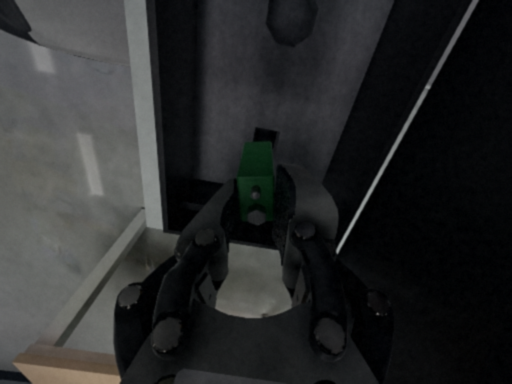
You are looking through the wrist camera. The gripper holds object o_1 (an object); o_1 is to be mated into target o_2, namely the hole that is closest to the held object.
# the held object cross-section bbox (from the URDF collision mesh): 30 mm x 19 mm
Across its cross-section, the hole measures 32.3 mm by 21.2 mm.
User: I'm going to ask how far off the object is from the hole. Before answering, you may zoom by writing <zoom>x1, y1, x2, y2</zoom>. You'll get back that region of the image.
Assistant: <zoom>200, 80, 340, 220</zoom>
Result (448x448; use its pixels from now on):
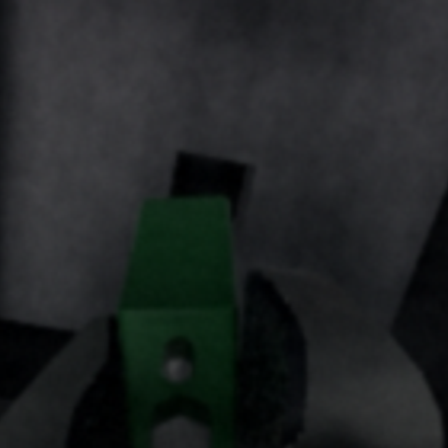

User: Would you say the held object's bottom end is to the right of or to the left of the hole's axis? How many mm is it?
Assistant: 3.9 mm left

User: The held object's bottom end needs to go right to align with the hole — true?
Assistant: Yes

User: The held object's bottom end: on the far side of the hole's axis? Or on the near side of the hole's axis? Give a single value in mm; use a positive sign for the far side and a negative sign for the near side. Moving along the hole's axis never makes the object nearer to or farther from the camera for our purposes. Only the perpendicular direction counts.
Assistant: -2.7

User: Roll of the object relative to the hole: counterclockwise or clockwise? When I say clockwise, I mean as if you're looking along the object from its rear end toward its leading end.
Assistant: Counterclockwise

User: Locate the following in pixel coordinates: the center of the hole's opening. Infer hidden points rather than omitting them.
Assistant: (205, 216)

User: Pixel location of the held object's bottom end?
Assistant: (187, 259)

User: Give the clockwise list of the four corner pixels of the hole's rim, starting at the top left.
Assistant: (176, 149), (257, 165), (230, 276), (156, 262)

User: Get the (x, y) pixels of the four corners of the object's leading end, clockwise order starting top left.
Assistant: (140, 196), (229, 194), (229, 317), (149, 318)

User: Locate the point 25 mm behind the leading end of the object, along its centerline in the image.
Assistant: (184, 313)

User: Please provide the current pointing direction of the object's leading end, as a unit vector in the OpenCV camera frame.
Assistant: [0.03, -0.54, 0.84]

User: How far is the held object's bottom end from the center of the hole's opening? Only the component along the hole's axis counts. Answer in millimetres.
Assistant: 34.5 mm

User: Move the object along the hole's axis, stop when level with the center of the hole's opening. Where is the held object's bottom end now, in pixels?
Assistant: (191, 205)

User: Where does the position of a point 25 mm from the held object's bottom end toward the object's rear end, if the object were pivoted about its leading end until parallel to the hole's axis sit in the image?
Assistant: (183, 313)
